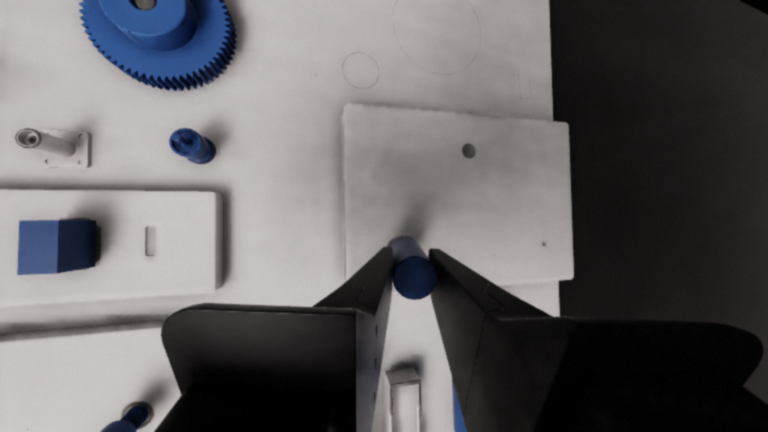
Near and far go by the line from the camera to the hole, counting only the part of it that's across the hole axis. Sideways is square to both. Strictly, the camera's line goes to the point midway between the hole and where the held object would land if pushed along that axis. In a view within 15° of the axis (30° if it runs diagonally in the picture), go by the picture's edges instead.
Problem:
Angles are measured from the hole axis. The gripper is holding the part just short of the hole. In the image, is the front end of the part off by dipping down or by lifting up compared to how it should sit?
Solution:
up
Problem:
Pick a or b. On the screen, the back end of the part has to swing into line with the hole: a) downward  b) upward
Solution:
b
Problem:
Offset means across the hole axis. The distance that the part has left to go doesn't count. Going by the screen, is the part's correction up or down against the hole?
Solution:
The correction is down on the screen.
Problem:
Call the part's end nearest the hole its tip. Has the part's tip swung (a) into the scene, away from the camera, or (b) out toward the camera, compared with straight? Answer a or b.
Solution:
a
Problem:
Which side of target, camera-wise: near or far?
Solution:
Far.
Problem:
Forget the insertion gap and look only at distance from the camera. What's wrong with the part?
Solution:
Too far from the camera.
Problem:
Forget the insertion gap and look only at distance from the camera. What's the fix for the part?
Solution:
Move it toward the camera.
